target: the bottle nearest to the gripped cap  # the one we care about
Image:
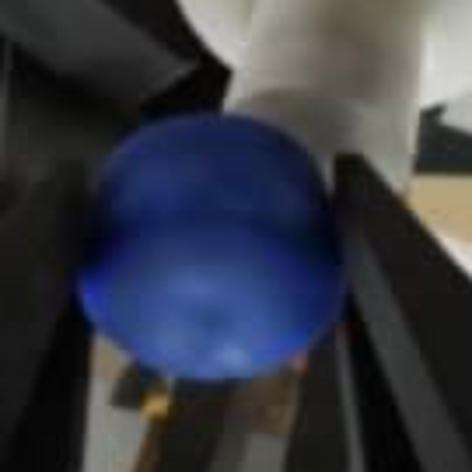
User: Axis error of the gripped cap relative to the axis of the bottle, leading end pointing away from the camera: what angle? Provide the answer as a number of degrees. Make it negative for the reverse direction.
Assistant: 20

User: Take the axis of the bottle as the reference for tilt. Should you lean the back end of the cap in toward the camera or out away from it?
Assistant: away

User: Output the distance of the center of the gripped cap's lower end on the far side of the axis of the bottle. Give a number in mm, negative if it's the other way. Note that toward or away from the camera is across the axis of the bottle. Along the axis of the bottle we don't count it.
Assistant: 4.1

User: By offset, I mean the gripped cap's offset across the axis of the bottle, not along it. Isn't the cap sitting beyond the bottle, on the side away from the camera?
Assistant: Yes

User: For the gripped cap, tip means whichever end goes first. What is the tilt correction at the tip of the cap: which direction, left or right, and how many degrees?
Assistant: Right, 11°

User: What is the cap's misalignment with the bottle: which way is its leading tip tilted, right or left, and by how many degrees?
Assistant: Left, 11 degrees
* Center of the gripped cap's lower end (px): (211, 214)
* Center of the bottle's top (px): (312, 157)
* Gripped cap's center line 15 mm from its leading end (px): (212, 298)
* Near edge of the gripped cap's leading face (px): (226, 112)
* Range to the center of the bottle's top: 11.4 cm
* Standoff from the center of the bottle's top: 8.9 mm
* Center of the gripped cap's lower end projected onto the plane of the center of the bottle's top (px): (228, 157)
